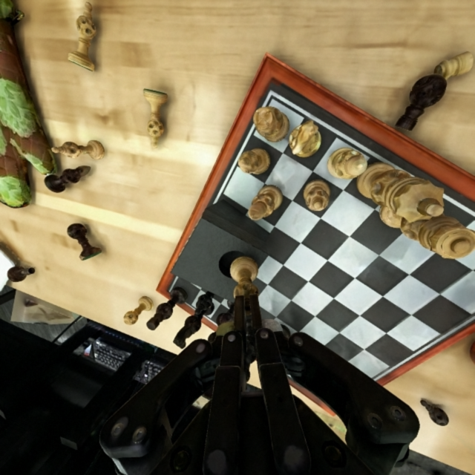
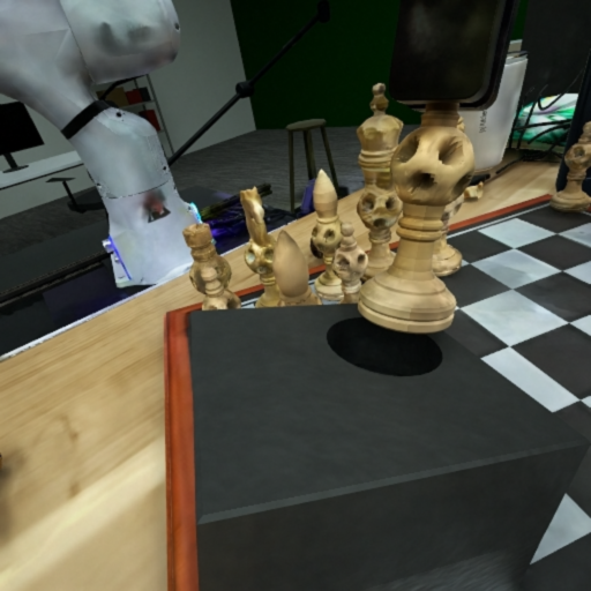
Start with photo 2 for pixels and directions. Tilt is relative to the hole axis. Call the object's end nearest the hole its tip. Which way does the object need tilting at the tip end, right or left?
Left

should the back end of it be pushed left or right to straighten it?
right

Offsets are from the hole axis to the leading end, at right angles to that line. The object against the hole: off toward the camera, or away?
away

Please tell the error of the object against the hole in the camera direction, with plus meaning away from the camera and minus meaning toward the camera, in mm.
+8.9 mm

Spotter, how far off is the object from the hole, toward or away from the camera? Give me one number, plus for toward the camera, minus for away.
-8.9 mm

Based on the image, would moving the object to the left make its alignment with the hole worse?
No

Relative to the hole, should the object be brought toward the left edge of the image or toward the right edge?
It should be brought toward the left edge.

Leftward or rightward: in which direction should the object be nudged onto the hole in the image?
Leftward
